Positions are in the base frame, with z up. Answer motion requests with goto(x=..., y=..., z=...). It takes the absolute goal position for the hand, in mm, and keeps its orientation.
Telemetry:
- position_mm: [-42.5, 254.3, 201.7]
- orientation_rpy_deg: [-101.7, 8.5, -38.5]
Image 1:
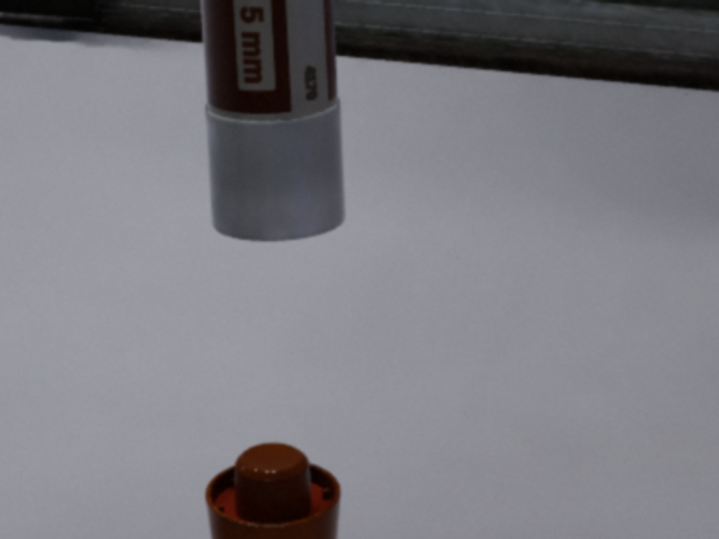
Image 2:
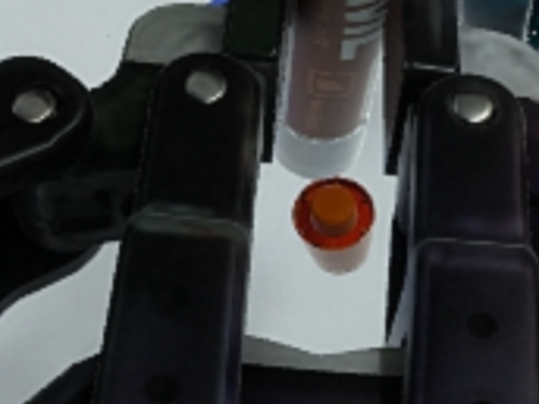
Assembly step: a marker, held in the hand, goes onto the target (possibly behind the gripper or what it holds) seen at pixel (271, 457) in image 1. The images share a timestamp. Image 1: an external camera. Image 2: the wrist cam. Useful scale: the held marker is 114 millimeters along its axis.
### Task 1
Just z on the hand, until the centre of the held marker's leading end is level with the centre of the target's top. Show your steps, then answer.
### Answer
Now at [-42.5, 254.3, 201.7]
Move by [0.0, 0.0, -36.1]
x: -42.5 + 0.0 = -42.5
y: 254.3 + 0.0 = 254.3
z: 201.7 - 36.1 = 165.6
Final answer: goto(x=-42.5, y=254.3, z=165.6)
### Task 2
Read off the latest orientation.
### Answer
[-101.7, 8.5, -38.5]
